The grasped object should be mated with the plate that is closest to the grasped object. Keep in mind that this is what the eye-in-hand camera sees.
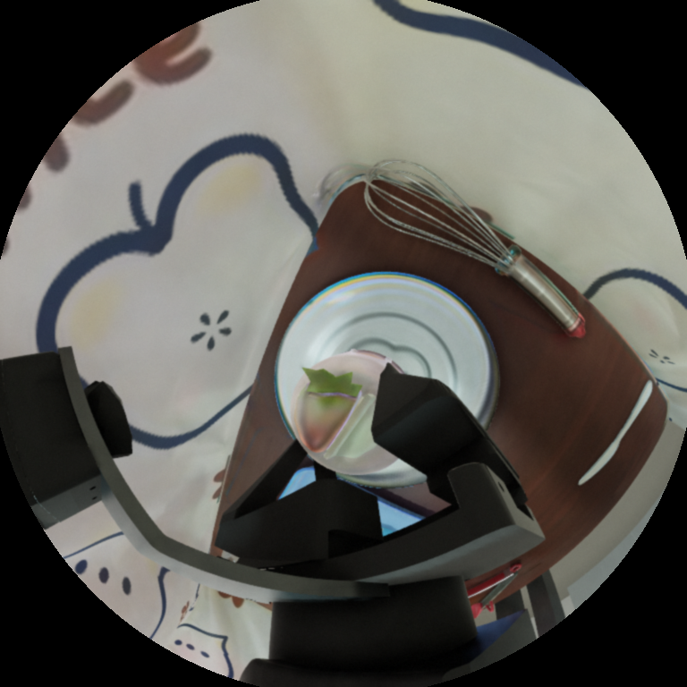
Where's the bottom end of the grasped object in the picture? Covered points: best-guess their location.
(360, 402)
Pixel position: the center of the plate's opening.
(383, 396)
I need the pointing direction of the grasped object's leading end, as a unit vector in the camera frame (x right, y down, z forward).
[0.28, -0.09, 0.96]
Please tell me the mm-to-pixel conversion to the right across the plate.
1.2
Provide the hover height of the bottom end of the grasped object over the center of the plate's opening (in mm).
52.1
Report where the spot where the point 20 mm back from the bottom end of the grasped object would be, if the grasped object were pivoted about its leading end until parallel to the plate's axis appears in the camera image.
(354, 415)
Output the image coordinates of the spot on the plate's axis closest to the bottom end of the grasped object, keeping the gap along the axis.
(376, 423)
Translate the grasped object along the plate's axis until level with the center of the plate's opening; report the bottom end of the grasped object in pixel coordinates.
(371, 379)
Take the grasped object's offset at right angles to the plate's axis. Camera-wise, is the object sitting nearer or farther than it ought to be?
nearer
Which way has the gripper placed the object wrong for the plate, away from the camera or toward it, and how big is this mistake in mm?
Toward the camera, 10.5 mm.
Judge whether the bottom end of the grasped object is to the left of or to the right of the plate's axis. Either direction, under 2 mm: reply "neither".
Left
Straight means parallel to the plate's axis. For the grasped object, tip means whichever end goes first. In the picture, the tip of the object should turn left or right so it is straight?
left
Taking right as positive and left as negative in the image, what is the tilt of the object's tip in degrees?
2.8°
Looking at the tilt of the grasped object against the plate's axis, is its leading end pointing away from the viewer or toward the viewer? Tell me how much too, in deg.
1.3° away
